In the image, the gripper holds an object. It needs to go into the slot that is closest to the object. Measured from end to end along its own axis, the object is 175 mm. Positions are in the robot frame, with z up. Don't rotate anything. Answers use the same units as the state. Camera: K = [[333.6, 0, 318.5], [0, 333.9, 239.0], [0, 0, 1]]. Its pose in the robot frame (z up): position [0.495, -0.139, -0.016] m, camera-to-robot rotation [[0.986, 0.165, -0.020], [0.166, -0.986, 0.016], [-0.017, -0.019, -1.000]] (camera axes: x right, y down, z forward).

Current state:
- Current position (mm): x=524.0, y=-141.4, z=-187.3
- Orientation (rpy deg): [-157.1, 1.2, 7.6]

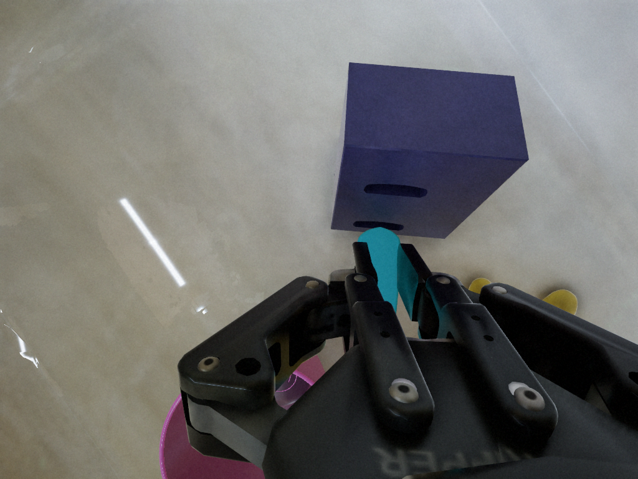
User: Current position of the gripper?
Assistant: x=524.0, y=-141.4, z=-187.3

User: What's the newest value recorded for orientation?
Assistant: [-157.1, 1.2, 7.6]
